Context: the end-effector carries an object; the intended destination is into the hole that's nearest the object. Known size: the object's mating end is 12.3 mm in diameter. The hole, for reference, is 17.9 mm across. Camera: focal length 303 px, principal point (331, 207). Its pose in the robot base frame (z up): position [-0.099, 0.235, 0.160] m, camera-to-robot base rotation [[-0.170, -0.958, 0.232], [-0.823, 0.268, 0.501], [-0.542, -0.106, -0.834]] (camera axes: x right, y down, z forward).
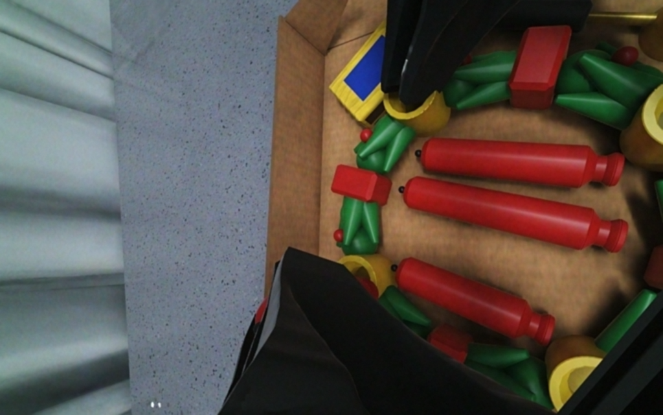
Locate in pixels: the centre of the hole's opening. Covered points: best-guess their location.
(352, 281)

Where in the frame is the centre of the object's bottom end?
(366, 292)

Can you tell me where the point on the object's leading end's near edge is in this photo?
(379, 290)

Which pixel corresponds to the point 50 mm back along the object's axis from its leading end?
(278, 322)

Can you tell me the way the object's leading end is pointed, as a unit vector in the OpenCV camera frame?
[0.58, 0.07, 0.81]

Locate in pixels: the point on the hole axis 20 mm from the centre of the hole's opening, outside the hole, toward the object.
(327, 286)

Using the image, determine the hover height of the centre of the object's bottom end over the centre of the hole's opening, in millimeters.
9 mm

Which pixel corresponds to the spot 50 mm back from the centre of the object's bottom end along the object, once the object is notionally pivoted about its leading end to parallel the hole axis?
(283, 316)

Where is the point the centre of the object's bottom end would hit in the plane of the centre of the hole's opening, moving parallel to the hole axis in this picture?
(376, 290)

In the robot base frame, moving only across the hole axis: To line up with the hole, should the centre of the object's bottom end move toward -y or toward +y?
+y

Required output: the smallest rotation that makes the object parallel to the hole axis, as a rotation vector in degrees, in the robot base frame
[3, 2, 0]

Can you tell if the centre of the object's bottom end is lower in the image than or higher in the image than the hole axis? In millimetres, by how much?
lower, 6 mm

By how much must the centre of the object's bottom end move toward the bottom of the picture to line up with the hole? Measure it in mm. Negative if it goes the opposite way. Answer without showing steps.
-6

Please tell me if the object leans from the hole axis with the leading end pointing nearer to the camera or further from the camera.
nearer

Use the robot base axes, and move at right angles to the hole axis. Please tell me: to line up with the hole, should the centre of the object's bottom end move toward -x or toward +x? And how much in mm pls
+x, 5 mm

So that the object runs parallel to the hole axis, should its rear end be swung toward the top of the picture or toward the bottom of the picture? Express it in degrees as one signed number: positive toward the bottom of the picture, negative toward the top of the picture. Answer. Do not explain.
-1

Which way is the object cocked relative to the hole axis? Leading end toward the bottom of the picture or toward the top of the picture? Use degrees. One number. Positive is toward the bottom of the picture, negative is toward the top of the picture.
-1

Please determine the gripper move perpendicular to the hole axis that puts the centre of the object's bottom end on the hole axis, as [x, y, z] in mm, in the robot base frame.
[5.1, 11.1, 0.0]

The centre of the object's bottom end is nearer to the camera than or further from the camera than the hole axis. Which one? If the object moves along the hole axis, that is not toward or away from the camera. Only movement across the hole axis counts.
nearer

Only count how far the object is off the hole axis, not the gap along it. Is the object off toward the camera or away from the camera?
toward the camera
